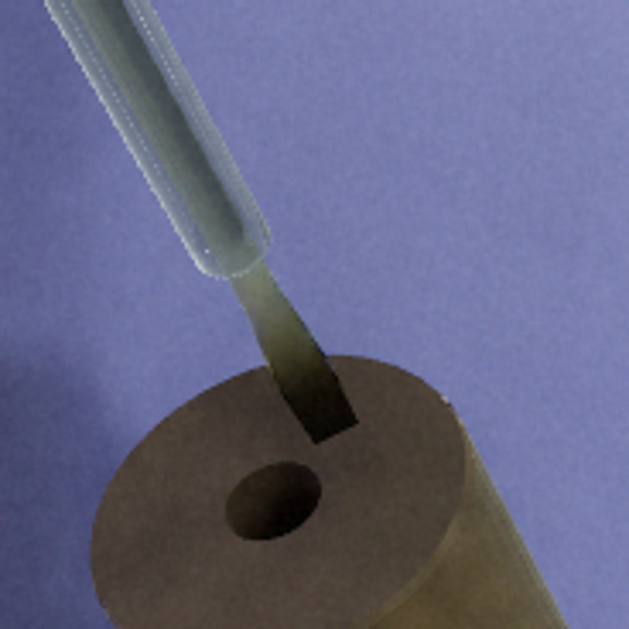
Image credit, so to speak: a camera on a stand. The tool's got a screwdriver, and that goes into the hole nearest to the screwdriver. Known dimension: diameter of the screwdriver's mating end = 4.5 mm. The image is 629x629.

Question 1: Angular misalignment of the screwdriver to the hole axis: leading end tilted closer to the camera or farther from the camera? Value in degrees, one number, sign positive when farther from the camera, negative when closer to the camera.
-0.1
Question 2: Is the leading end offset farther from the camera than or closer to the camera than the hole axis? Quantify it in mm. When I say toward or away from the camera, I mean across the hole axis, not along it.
Farther, 0.6 mm
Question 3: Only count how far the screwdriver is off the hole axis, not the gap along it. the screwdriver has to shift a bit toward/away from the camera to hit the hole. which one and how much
toward, 0.6 mm
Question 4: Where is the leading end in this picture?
(335, 431)
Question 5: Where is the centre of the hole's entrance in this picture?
(272, 501)
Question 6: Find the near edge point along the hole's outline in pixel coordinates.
(289, 532)
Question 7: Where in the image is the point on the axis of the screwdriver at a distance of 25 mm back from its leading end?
(156, 109)
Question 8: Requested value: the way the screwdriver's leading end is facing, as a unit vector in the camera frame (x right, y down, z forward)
[0.48, 0.74, 0.48]
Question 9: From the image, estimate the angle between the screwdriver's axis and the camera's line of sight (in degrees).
48.2 degrees
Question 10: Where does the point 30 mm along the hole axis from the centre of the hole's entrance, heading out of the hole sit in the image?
(51, 117)
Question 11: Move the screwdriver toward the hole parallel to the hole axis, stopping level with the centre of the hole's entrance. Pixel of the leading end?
(347, 453)
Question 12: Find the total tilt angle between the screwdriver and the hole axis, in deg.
0.2 degrees
